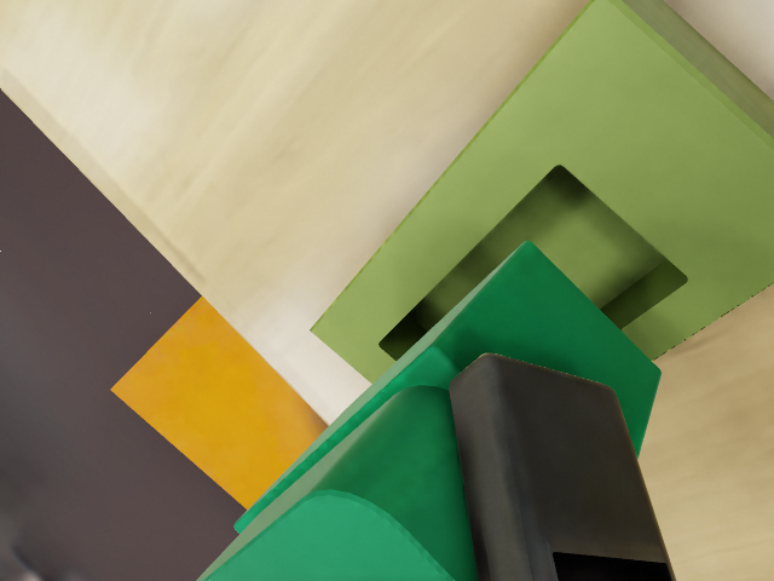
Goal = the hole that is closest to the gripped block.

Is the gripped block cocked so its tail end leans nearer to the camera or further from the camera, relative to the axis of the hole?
Nearer

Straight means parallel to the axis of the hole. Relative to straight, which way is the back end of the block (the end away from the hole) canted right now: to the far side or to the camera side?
Camera side

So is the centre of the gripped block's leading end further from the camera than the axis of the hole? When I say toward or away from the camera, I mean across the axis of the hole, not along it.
Yes

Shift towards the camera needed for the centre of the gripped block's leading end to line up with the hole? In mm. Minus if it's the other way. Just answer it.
+2.9

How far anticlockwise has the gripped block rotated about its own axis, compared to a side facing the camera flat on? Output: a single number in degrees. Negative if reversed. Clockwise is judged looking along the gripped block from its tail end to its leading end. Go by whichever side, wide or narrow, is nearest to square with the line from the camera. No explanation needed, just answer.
-14
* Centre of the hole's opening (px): (512,316)
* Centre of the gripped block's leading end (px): (476,395)
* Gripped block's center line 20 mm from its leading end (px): (433,458)
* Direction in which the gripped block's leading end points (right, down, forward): [0.48, -0.40, 0.78]
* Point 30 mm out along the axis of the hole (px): (476,400)
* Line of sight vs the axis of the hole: 34 deg
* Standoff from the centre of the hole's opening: 25.4 mm
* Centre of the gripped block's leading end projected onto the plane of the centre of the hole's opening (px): (506,326)
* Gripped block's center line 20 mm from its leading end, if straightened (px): (445,468)
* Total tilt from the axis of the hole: 8 deg
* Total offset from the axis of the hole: 2.9 mm
